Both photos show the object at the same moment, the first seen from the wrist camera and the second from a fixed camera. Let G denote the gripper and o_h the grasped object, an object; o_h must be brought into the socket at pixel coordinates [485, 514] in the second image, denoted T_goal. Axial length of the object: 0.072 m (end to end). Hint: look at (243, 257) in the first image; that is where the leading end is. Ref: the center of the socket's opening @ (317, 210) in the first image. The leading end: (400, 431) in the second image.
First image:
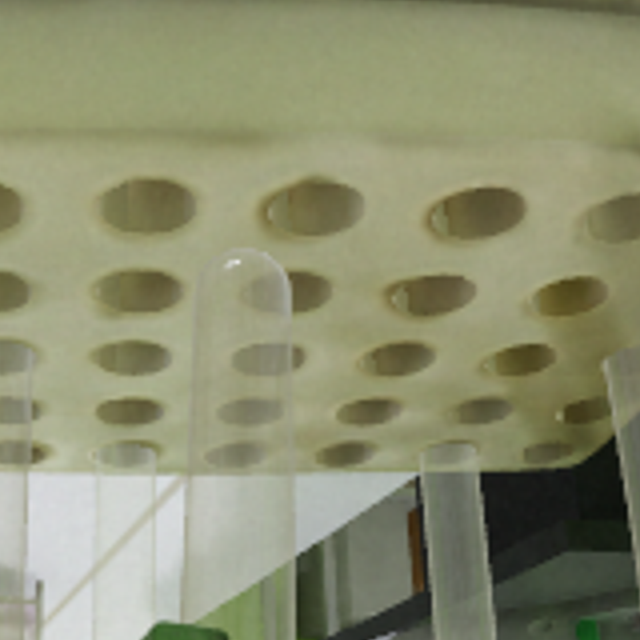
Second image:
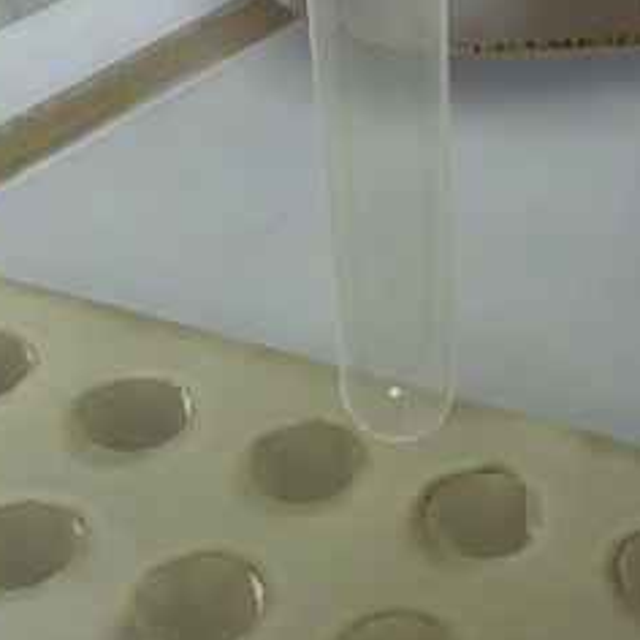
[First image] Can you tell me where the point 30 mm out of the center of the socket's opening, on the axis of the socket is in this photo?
(336, 437)

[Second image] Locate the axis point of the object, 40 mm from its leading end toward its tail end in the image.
(378, 28)

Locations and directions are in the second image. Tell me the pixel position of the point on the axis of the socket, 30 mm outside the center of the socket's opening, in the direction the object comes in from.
(487, 275)

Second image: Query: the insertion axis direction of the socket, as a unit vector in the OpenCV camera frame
[-0.01, 0.65, 0.76]

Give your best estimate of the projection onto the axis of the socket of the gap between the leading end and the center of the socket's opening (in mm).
7.5 mm

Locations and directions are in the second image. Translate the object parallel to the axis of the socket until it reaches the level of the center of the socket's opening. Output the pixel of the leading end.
(403, 484)

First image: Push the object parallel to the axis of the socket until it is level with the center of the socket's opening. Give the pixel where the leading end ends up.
(240, 204)

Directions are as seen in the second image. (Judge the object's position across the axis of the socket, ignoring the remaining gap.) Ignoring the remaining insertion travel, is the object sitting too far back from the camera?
Yes.

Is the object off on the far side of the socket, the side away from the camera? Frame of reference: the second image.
Yes

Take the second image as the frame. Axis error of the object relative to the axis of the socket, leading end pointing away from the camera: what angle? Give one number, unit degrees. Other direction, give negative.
-8

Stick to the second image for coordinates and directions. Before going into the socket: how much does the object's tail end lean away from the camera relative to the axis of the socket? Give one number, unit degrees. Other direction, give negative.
+8

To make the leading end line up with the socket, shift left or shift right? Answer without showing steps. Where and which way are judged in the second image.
right

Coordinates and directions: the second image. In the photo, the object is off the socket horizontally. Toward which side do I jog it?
The right side

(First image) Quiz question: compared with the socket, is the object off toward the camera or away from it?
Toward it

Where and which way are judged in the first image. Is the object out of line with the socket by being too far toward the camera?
Yes
